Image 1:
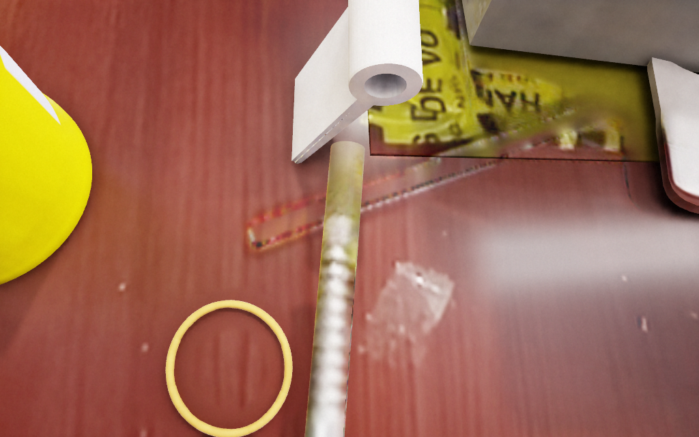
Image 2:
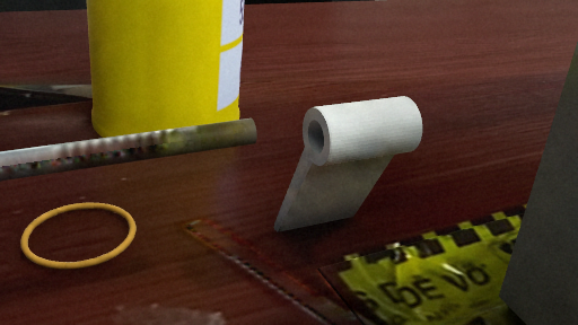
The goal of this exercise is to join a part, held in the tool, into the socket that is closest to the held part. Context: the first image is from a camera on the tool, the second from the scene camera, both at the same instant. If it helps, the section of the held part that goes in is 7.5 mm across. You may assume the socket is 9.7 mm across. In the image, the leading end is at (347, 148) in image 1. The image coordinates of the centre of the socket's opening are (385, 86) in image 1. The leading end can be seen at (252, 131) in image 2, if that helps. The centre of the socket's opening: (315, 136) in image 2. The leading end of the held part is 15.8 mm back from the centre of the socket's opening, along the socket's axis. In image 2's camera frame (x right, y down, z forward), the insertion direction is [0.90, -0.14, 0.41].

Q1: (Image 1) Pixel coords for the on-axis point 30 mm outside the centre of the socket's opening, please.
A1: (388, 212)
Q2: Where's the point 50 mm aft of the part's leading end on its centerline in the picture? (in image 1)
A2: (329, 396)
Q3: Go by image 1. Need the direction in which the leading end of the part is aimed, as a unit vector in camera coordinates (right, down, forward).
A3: [0.07, -0.97, 0.25]
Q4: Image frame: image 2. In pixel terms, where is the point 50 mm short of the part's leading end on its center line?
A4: (69, 157)
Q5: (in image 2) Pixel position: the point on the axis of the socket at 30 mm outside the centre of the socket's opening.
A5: (215, 151)
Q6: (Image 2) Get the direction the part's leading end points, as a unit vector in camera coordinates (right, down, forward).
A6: [0.93, -0.15, 0.34]
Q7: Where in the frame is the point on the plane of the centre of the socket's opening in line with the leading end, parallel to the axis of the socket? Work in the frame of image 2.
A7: (302, 124)
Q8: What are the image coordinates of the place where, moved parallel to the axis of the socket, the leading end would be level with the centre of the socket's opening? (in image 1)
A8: (348, 84)
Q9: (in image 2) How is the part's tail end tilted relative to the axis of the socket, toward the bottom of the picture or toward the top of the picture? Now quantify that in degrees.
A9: down, 0.7 deg
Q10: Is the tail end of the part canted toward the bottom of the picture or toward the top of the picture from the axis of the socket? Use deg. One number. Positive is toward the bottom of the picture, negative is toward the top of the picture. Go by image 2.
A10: 0.7
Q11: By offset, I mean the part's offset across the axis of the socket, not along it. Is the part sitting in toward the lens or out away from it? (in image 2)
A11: out
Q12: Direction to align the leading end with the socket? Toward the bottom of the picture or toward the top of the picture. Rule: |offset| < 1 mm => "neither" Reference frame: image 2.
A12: down
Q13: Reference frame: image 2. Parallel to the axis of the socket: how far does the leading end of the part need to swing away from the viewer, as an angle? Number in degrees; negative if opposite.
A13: 4.5
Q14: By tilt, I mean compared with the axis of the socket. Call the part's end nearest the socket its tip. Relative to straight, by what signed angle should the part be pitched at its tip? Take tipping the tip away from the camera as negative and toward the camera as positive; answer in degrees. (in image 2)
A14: -4.5°
